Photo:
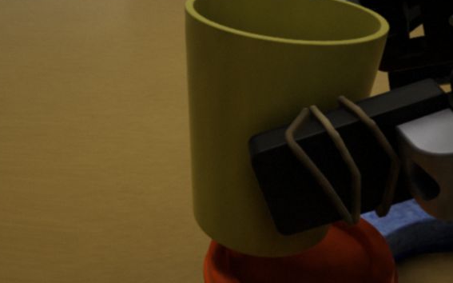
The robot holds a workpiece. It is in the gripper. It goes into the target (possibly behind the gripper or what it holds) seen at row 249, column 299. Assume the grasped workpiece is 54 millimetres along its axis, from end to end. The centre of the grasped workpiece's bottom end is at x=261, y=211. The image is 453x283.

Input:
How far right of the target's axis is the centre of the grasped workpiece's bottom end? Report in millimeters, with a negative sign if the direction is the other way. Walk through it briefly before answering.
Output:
Leading end at x=261, y=211, target at x=299, y=249
Gap along the axis ≈ 11.9 mm
Pushed straight in, it lands at x=262, y=248
Its miss has a component of 37.4 px left
Scale that way ≈ 3.72 px/mm
Offset = 37.4 / 3.72 = 10.1 mm
Final answer: -10.1
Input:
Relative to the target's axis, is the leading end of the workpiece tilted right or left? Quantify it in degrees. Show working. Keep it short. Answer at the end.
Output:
Leading end at x=261, y=211
50 mm back along its center line: x=284, y=27
If it were straight, that would be at x=259, y=25
The difference has a component of 24.6 px right
At about 4.44 px/mm, that's 24.6 / 4.44 = 5.5 mm
Its top leans asin(5.5 / 50) = 6° that way, so its leading end points left
Final answer: left, 6°
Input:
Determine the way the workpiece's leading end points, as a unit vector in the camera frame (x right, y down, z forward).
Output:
[-0.09, 0.92, 0.39]
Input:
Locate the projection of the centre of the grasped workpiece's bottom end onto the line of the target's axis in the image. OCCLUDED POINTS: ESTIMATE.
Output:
x=300, y=212
